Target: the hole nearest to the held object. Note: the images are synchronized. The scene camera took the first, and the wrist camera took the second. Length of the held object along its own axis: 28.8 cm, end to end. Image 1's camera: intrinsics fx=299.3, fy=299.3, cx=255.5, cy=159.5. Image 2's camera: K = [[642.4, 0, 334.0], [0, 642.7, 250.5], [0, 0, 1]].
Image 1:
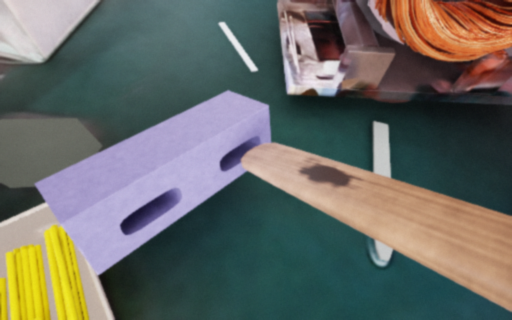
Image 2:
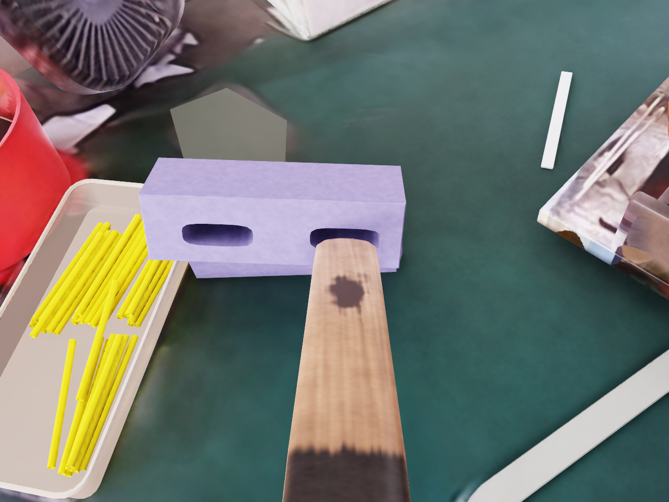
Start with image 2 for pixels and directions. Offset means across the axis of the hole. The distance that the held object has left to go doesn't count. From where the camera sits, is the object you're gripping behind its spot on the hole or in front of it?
In front
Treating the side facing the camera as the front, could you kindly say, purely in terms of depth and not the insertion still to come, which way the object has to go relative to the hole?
Toward the back
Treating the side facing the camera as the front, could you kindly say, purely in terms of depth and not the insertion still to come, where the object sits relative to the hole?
In front of it
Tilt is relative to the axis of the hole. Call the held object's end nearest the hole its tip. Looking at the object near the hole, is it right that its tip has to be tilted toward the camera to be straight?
Yes
